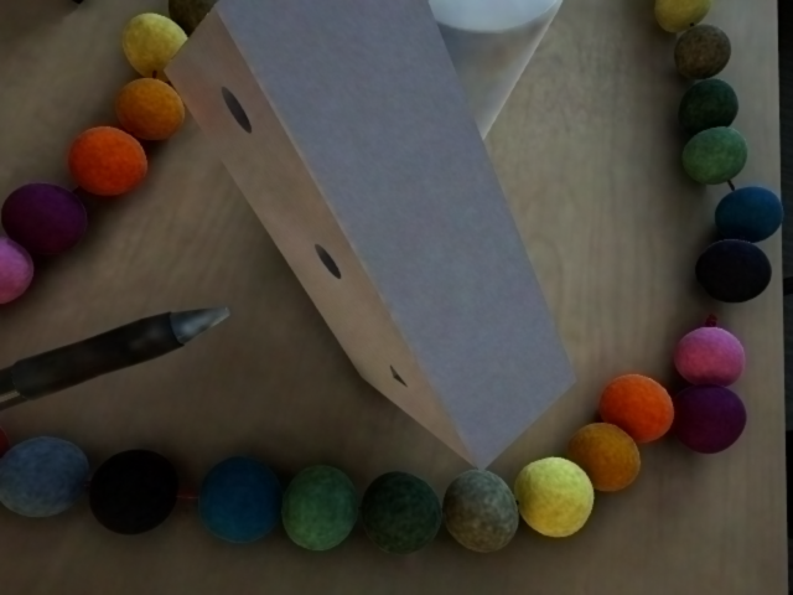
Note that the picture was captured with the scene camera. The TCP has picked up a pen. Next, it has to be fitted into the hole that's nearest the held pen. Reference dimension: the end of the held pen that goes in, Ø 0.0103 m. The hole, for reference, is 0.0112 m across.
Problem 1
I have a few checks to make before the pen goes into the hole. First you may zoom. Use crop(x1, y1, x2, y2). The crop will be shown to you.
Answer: crop(60, 110, 430, 480)
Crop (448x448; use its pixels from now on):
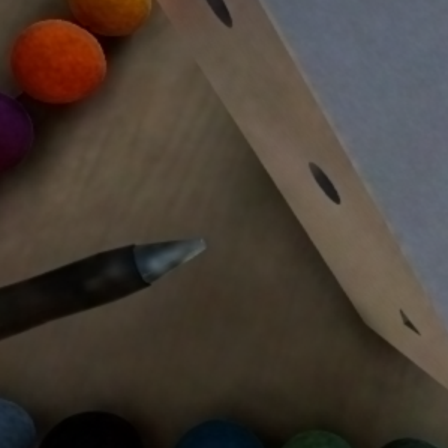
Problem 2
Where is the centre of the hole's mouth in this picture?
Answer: [324, 183]
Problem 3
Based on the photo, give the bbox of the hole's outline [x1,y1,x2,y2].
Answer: [308, 161, 340, 204]
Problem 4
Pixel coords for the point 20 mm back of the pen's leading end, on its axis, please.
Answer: [109, 277]
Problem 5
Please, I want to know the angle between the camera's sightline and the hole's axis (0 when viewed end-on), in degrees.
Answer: 77
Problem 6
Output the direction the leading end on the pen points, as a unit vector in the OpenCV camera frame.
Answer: [0.94, -0.34, 0.09]
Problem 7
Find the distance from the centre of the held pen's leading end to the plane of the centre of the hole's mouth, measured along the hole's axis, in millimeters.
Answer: 28
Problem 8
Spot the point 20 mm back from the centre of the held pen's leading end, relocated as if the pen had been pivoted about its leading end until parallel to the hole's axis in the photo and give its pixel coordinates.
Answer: [117, 303]
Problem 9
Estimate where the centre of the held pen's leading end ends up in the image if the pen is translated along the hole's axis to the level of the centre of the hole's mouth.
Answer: [312, 167]
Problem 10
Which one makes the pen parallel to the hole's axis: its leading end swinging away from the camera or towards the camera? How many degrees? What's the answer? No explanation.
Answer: 14 deg away
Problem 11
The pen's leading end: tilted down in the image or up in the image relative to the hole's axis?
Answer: Down
